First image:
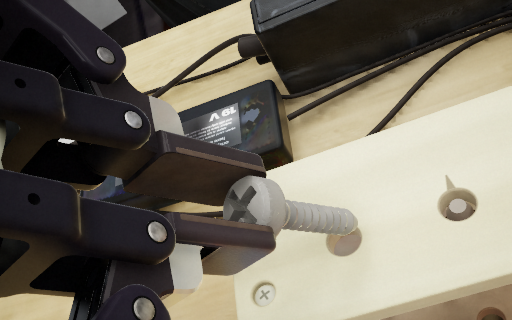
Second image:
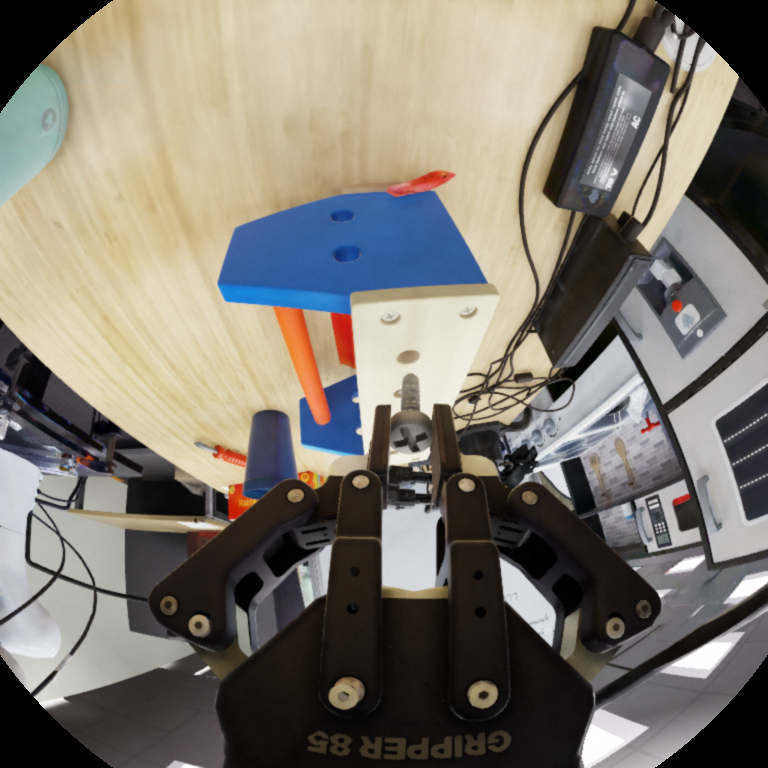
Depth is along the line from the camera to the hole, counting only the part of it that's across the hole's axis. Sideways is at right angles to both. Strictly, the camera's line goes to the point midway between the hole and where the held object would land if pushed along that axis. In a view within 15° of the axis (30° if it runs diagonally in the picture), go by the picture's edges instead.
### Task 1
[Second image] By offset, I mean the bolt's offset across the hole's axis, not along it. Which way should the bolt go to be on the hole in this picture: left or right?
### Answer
right

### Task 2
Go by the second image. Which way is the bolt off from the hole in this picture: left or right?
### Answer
left

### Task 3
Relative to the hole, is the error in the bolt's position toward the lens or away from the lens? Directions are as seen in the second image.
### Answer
Away from the lens

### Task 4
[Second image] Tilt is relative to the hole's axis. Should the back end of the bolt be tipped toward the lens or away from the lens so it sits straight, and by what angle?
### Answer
Away from the lens, 30°

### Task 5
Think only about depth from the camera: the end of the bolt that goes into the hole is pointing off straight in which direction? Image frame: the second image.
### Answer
Away from the camera

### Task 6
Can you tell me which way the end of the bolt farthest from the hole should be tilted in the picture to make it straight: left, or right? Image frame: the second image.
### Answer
Right

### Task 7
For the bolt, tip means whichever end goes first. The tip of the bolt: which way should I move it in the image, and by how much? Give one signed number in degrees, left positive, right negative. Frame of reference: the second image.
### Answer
7°
